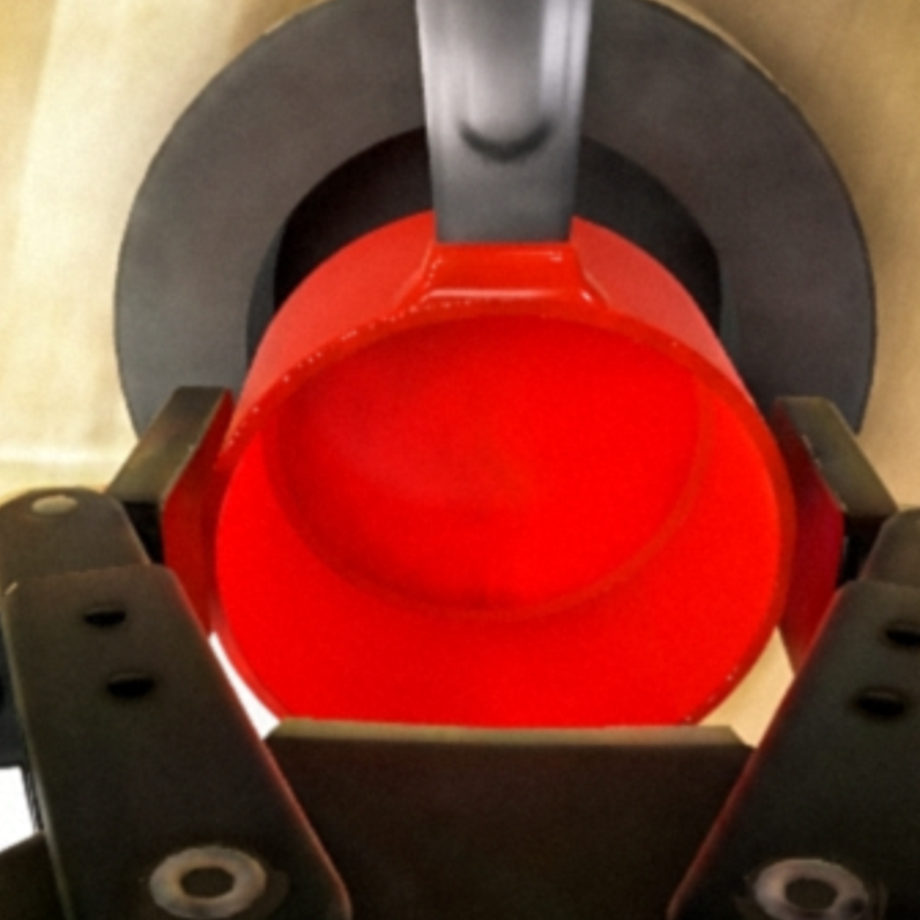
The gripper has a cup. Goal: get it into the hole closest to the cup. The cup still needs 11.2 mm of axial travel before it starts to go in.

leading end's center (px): (488, 431)
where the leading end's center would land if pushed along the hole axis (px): (491, 392)
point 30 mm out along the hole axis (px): (479, 472)
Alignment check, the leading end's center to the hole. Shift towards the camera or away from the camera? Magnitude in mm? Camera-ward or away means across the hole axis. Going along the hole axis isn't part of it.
towards, 4 mm
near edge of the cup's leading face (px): (511, 200)
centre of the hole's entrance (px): (490, 362)
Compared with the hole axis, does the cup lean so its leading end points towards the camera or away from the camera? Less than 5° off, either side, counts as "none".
none
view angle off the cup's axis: 28°
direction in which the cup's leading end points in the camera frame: [-0.01, -0.43, 0.90]
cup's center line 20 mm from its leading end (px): (495, 517)
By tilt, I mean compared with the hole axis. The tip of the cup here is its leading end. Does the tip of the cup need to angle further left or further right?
Further right
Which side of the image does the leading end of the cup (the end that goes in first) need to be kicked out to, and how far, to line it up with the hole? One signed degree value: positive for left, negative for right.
-5°
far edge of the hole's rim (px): (470, 571)
